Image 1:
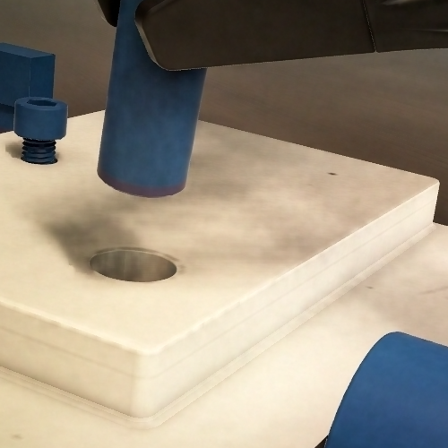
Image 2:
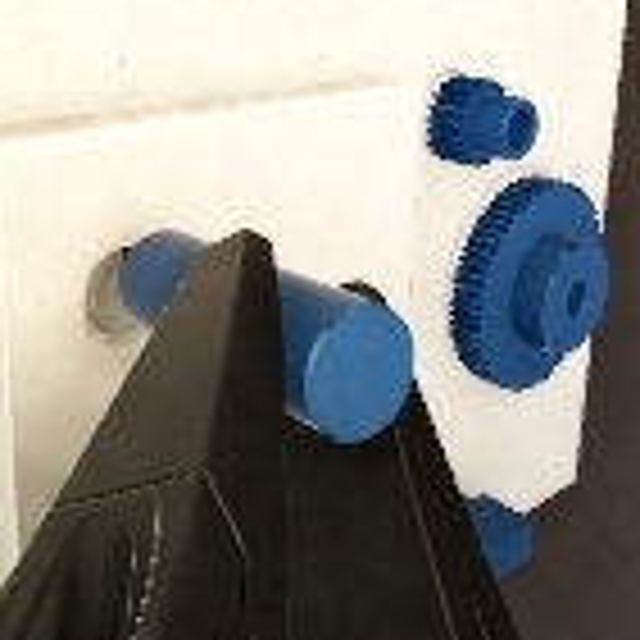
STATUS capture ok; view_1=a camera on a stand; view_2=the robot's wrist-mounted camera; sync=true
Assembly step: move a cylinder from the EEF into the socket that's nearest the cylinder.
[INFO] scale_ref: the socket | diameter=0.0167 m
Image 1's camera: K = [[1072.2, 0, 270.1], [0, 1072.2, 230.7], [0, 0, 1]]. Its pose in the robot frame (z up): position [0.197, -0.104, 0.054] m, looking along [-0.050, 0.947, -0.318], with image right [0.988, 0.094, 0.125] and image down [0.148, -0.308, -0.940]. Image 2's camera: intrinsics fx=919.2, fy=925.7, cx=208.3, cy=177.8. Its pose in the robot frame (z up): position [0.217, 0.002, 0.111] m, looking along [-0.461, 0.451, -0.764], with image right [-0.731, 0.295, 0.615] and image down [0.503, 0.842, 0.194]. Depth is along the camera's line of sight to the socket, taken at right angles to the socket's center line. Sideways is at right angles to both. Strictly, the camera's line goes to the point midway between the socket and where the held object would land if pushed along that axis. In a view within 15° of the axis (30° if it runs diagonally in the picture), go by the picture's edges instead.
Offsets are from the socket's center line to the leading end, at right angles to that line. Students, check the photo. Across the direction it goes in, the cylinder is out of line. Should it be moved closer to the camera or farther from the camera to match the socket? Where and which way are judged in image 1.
Farther
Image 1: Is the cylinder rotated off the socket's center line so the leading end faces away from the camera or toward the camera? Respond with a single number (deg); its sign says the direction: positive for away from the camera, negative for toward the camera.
8.4
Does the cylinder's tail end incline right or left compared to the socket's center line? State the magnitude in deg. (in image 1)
right, 3.6 degrees
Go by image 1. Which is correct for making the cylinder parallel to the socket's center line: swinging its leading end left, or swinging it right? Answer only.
right
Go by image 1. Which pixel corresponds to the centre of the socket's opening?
(133, 265)
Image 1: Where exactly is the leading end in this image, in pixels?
(141, 178)
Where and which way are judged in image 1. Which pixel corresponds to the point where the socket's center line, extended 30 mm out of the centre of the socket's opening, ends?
(147, 116)
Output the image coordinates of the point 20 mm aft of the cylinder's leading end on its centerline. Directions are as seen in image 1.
(158, 73)
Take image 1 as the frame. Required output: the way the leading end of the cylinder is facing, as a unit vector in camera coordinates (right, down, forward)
[-0.20, 0.87, 0.44]
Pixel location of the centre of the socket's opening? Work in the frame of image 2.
(126, 291)
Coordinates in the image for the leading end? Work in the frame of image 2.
(163, 278)
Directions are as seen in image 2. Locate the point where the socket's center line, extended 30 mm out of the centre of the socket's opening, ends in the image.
(229, 346)
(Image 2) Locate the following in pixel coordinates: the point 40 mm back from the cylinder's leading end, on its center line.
(316, 351)
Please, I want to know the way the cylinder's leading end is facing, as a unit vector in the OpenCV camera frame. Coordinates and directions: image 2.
[-0.50, -0.12, 0.85]
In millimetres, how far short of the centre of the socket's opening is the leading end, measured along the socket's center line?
21.4 mm
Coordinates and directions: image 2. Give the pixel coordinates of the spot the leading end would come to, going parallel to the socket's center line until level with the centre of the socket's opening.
(93, 244)
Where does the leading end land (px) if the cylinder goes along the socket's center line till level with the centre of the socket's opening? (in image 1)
(131, 288)
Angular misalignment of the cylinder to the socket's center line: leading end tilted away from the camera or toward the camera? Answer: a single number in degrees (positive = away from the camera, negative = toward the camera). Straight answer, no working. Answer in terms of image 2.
9.1
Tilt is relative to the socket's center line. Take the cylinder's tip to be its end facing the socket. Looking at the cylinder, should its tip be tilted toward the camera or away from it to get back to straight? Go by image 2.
toward
